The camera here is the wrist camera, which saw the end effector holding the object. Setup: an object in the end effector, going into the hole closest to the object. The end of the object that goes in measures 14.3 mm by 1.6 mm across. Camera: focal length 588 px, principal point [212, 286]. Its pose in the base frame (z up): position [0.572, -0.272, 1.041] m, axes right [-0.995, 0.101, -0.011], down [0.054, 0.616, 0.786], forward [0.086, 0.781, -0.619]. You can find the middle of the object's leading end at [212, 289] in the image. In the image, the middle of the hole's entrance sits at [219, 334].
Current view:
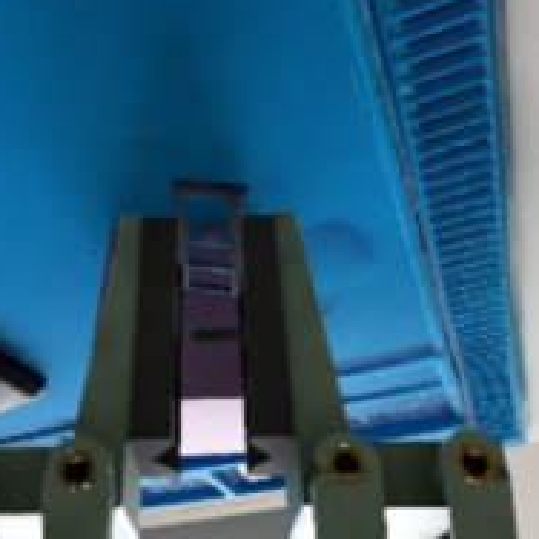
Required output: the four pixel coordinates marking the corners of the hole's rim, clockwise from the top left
[191, 329], [247, 326], [248, 339], [190, 341]

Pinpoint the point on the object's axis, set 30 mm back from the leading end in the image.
[205, 209]

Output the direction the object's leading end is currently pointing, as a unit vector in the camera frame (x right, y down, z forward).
[0.04, 0.56, 0.83]

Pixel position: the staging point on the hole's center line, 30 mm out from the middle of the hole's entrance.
[208, 270]

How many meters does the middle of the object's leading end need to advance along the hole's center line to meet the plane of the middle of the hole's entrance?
0.0308 m

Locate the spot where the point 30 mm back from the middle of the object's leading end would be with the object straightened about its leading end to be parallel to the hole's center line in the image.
[197, 202]

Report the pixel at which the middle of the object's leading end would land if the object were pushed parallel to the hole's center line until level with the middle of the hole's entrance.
[222, 353]

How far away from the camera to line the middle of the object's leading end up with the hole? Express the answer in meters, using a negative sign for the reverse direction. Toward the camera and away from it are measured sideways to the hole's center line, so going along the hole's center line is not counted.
0.0069

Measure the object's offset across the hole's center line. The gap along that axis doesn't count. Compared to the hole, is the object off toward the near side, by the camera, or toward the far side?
Toward the near side, 6.9 mm.

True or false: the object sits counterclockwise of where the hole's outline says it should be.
False.

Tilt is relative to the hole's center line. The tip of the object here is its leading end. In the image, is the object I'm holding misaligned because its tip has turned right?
No

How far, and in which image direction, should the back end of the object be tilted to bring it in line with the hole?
3° to the left

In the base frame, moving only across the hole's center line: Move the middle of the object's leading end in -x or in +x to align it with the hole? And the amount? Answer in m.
+x, 0.0010 m

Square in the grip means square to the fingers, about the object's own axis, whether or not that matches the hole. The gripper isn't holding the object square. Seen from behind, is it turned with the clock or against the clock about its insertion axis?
It's turned with the clock.

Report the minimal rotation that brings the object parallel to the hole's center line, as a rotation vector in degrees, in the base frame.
[4, 0, 3]

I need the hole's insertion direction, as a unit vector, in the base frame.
[0.00, 1.00, 0.00]

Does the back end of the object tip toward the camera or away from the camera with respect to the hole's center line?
Toward

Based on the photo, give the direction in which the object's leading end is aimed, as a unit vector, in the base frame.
[0.06, 1.00, -0.07]
